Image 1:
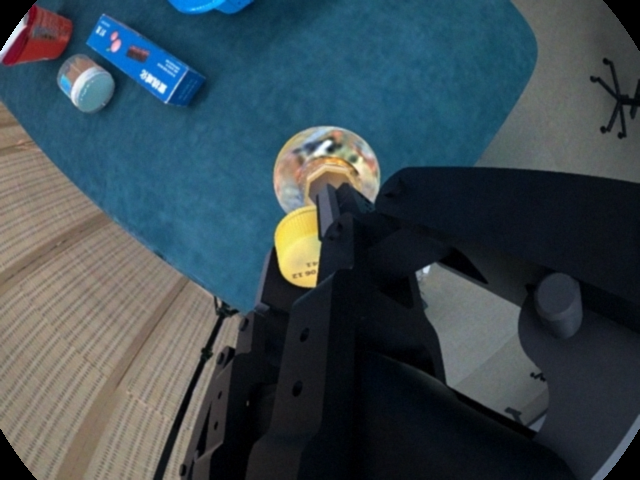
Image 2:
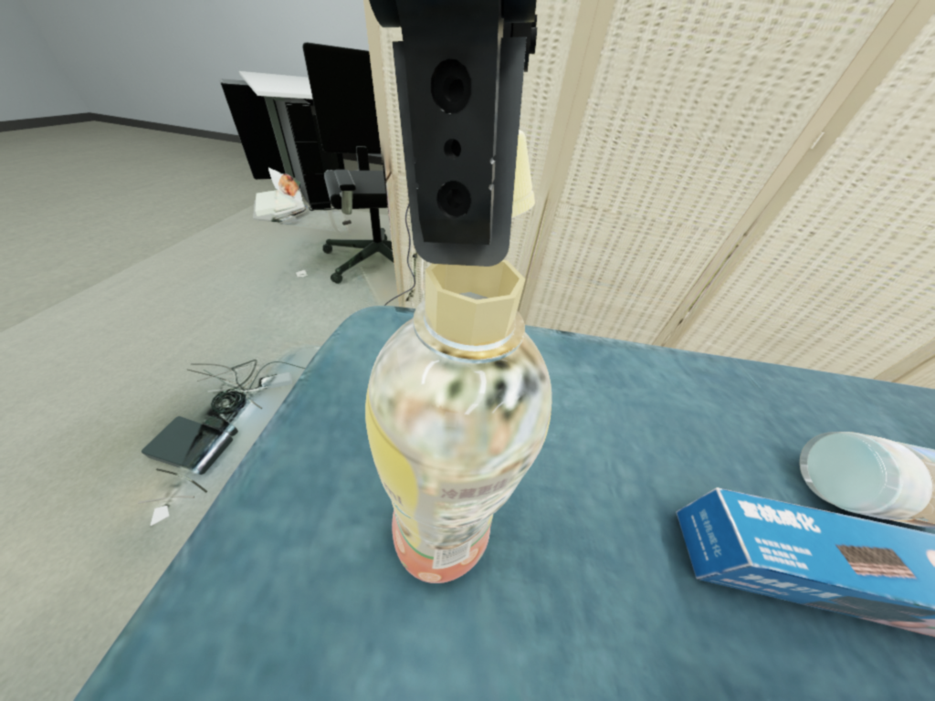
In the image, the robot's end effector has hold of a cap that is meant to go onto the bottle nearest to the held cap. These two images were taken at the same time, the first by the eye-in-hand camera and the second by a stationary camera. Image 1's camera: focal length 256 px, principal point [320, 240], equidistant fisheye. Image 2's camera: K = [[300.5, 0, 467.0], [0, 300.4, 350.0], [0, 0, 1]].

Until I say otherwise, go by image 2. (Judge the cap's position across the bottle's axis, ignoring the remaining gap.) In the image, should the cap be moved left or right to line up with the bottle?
Right
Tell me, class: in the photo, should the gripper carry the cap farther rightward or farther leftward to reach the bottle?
It should carry it farther rightward.
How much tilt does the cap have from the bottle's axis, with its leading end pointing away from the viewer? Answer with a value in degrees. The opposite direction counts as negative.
-9
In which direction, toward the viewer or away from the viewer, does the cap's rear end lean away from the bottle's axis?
Away
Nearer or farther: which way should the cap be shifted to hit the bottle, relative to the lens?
Nearer
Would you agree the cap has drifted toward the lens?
No
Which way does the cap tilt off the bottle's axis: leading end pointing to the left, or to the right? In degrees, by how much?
Right, 21 degrees
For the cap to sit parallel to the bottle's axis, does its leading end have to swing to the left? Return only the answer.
Yes
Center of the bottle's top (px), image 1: [332, 195]
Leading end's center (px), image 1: [310, 235]
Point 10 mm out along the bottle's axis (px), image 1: [334, 201]
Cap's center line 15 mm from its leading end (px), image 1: [318, 260]
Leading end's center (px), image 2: [479, 217]
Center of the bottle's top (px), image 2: [476, 274]
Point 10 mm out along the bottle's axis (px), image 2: [481, 235]
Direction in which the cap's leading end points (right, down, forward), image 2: [0.24, 0.81, 0.54]
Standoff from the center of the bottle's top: 8 mm
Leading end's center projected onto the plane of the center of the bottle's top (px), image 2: [475, 243]
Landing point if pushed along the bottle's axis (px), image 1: [311, 229]
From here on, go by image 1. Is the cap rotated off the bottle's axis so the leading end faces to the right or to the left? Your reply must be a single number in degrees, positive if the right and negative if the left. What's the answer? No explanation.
-10
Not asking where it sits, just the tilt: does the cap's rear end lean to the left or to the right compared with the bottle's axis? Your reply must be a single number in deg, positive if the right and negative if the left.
10
